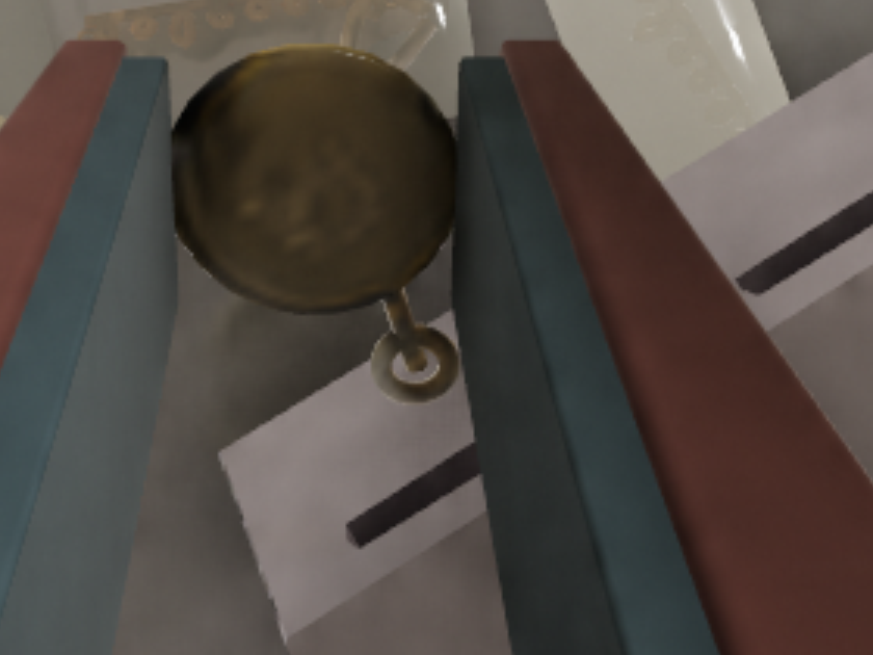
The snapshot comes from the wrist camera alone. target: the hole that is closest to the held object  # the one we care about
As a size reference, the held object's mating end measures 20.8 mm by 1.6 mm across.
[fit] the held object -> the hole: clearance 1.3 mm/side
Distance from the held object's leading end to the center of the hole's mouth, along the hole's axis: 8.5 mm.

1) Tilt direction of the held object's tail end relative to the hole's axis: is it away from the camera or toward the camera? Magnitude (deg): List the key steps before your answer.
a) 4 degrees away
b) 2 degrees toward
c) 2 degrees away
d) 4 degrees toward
If it were straight, the held object would be seen about 58° from end-on
It's seen about 54° from end-on
Its tail end leans 58 - 54 = 4° toward the camera, so its leading end points away from the camera
Final answer: d

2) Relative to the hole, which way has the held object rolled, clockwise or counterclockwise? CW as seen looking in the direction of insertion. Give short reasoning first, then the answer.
Across its leading end, its midline runs from [400, 411] to [466, 385]
Matched to the hole, that would run from [402, 417] to [464, 379]
So it's rolled about 17° clockwise
Final answer: clockwise

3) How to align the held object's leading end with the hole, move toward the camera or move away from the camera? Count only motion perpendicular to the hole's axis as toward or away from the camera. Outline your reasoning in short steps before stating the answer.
Leading end at [433, 398], hole at [472, 460]
Gap along the axis ≈ 8.5 mm
Pushed straight in, it lands at [479, 481]
Its miss has a component of 21.5 px toward the camera
Scale that way ≈ 7.5 px/mm
Offset = 21.5 / 7.5 = 2.9 mm
Final answer: away
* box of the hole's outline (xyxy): [346, 378, 596, 548]
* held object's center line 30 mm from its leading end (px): [255, 77]
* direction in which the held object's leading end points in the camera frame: [0.42, 0.82, 0.38]
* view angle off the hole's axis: 56 degrees
